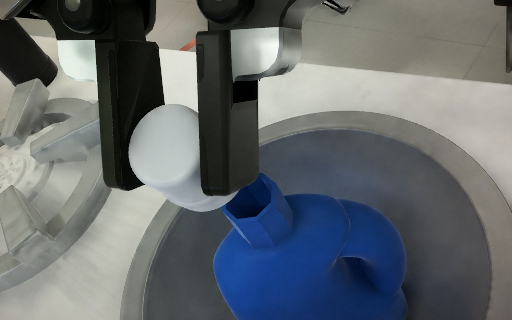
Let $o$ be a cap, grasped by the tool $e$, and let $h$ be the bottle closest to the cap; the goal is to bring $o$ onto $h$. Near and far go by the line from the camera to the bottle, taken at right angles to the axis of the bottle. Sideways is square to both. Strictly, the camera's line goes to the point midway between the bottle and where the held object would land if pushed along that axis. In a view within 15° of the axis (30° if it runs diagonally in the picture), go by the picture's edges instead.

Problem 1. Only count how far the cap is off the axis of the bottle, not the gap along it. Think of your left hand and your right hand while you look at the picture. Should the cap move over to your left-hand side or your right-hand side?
It should move over to the right-hand side.
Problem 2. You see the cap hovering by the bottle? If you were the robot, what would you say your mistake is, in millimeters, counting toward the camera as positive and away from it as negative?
+7.6 mm
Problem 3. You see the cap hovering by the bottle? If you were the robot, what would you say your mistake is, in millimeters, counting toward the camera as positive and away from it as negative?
+7.6 mm
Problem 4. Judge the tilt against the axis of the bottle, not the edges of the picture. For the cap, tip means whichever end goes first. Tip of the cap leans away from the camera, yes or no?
Yes
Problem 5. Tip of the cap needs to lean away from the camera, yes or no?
No
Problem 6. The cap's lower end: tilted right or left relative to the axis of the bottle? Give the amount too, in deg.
Right, 12.0 degrees
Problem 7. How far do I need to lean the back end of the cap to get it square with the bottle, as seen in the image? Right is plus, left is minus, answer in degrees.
12.0°
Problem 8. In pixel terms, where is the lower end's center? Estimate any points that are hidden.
(206, 167)
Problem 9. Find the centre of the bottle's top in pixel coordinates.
(248, 197)
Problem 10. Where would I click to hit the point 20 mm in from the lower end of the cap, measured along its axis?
(170, 147)
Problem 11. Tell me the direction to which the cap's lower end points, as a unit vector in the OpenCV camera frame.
[0.36, 0.25, 0.90]
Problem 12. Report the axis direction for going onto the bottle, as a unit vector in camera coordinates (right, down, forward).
[0.35, 0.59, 0.72]
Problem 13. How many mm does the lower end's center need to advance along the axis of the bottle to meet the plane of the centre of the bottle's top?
29.8 mm
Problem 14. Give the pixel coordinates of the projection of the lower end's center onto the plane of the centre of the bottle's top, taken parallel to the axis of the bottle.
(245, 221)
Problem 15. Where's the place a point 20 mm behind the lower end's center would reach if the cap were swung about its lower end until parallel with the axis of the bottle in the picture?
(172, 120)
